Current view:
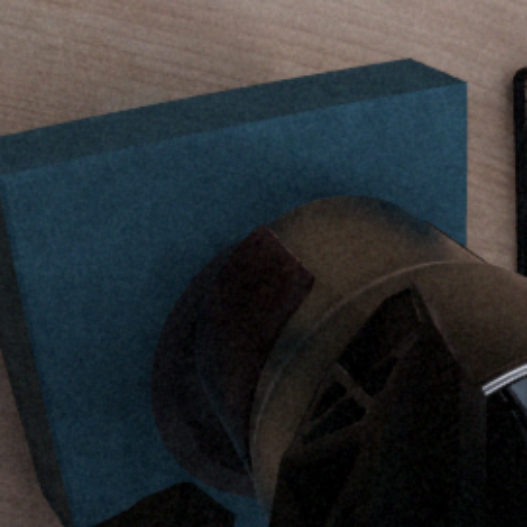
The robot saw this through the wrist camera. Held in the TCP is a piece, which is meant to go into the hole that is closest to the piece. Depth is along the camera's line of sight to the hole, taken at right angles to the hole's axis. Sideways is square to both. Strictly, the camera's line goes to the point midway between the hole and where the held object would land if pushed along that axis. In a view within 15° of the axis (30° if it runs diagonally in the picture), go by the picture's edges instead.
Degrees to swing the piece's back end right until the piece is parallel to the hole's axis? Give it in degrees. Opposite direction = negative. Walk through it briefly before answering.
Leading end at (326, 320)
10 mm back along its center line: (344, 340)
If it were straight, that would be at (345, 339)
The difference has a component of 1.6 px left
At about 4.42 px/mm, that's 1.6 / 4.42 = 0.4 mm
Its back end leans asin(0.4 / 10) = 2° that way, so its leading end points right
=> 2
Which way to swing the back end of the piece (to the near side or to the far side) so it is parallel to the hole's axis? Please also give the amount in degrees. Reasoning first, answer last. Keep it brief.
If it were straight, the piece would be seen about 38° from end-on
It's seen about 38° from end-on
Its back end leans 38 - 38 = 0°
=> 0 deg
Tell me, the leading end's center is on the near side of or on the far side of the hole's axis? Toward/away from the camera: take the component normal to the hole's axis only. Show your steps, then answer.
Leading end at (326, 320), hole at (307, 363)
Gap along the axis ≈ 18.9 mm
Pushed straight in, it lands at (293, 287)
Its miss has a component of 64.1 px to the near side
Scale that way ≈ 3.12 px/mm
Offset = 64.1 / 3.12 = 20.5 mm
=> Near side
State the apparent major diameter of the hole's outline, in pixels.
273 px
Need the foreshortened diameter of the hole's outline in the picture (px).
213 px
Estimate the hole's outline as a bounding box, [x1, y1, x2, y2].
[177, 238, 425, 477]
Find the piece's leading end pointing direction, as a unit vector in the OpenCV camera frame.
[-0.39, -0.43, 0.82]
